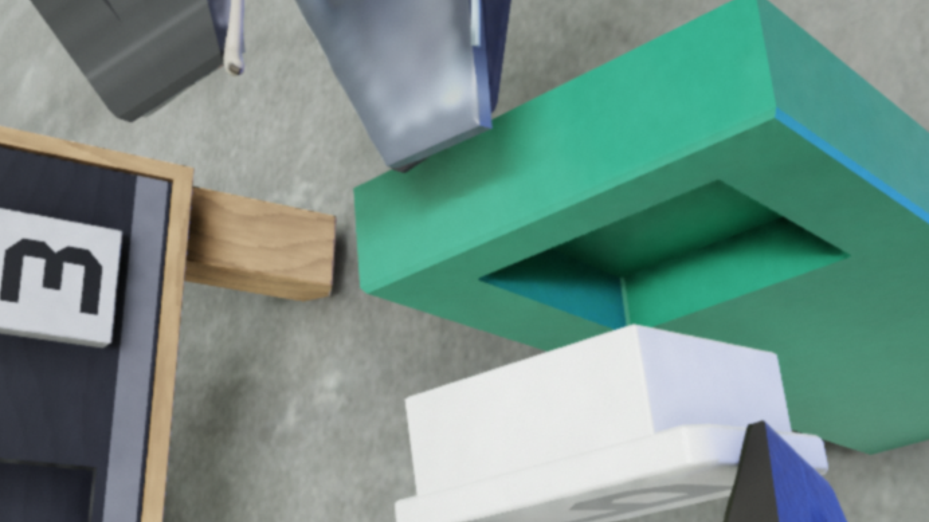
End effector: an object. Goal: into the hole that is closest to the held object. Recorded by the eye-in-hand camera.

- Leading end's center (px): (593, 374)
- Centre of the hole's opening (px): (667, 267)
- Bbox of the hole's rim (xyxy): [475, 179, 852, 335]
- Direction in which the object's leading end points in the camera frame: [-0.15, -0.96, 0.22]
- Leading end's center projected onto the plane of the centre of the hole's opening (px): (575, 226)
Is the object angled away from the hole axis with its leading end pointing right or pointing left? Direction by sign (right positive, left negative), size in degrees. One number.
-2
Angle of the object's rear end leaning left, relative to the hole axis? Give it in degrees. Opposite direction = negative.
-2
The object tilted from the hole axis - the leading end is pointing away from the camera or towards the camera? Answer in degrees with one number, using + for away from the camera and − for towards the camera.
-6
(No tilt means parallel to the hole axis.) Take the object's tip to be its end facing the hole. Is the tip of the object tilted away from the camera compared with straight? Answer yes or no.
no
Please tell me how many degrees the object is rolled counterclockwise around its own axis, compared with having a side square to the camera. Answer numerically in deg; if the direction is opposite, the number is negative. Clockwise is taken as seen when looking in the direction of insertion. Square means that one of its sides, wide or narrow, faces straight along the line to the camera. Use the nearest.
34
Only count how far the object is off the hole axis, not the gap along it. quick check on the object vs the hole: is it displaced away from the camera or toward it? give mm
toward the camera, 12 mm
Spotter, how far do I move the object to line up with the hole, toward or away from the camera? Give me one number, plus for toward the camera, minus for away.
-12 mm
